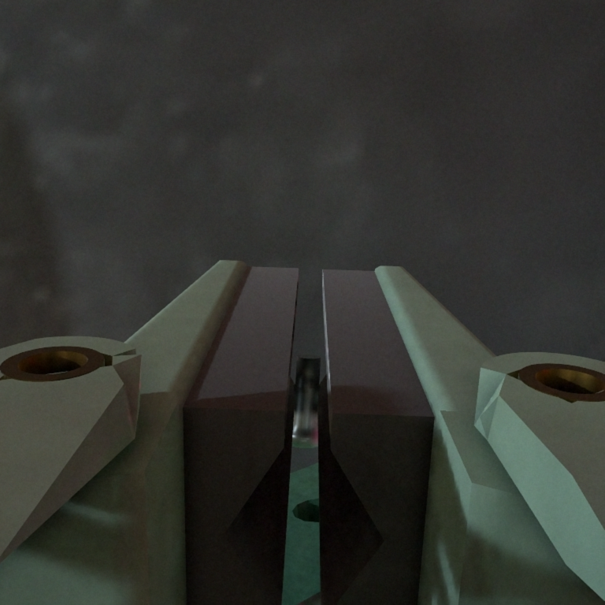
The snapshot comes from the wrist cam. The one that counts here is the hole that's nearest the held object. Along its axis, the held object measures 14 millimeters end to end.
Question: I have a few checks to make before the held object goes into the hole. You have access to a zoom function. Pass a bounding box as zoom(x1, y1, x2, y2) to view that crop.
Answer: zoom(180, 290, 420, 530)
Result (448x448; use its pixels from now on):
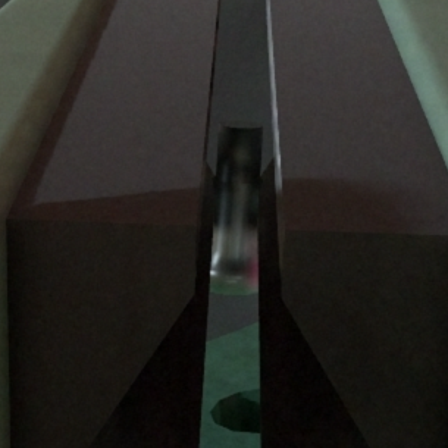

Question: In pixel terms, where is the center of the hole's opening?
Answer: [261, 409]

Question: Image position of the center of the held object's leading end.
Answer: [231, 288]

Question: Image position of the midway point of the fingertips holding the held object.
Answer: [239, 97]

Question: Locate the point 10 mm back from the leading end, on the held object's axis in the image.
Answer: [238, 167]

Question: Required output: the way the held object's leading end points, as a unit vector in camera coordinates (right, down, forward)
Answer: [-0.05, 0.99, 0.09]

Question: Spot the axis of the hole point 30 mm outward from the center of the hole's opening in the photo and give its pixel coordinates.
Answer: [233, 44]

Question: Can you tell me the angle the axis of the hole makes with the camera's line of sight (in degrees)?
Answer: 66

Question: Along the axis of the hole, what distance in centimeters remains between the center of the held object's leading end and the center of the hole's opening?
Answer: 1.0 cm

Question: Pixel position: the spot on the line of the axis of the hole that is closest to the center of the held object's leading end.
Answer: [252, 293]

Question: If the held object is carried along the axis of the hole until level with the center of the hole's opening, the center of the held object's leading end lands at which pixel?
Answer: [241, 403]

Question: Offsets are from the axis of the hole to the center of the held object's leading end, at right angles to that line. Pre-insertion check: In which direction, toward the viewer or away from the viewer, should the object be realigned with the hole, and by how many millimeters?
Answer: Toward the viewer, 2 mm

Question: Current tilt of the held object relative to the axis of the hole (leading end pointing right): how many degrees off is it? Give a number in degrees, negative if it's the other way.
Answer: -7

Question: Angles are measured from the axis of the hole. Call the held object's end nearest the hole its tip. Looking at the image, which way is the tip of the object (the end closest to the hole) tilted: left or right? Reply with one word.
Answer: left

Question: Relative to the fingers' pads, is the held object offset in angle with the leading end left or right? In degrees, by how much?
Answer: 1° left

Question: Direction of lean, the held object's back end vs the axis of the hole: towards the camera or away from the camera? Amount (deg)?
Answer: 1° away
